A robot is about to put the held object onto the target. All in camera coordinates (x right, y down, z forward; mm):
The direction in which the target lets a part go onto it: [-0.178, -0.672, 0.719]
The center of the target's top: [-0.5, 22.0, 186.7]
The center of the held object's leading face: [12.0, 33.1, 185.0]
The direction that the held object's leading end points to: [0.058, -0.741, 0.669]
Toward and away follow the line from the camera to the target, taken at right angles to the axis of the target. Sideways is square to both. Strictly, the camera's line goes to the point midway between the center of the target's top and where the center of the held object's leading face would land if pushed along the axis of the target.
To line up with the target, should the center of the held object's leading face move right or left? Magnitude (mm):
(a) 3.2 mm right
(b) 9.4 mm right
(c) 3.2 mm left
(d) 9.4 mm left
d

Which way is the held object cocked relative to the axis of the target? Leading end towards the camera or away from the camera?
Towards

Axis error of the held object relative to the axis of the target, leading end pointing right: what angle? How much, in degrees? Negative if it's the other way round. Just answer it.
14

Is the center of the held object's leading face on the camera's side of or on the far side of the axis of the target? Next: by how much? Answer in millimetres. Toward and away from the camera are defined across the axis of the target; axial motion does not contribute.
Far side, 8.7 mm
